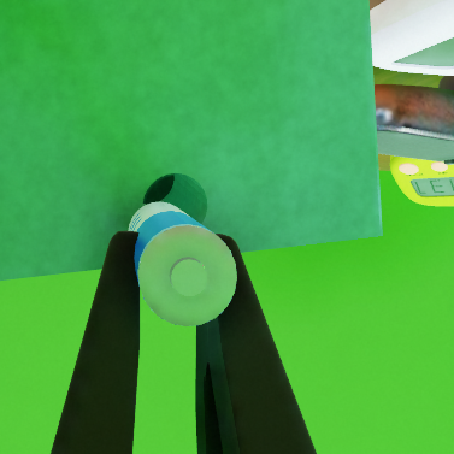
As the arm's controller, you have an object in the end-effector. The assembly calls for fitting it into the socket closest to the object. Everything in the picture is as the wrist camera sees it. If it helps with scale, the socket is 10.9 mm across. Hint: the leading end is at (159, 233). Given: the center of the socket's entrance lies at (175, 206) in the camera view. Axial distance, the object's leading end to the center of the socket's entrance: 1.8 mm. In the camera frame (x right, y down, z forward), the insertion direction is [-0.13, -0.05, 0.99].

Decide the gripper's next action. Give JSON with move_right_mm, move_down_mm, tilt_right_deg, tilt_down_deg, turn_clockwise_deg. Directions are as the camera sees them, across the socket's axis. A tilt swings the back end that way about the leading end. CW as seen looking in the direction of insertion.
{"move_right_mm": 3.0, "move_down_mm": -4.0, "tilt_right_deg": 7, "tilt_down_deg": 9, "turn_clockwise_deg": 0}
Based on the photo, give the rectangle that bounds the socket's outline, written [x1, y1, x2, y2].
[142, 173, 207, 238]
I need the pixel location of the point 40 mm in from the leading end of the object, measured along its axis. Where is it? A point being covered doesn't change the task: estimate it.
(183, 270)
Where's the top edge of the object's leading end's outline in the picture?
(159, 201)
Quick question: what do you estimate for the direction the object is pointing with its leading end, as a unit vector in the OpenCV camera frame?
[-0.01, 0.10, 0.99]
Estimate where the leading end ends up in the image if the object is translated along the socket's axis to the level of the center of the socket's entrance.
(157, 230)
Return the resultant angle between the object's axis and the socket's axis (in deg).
11°
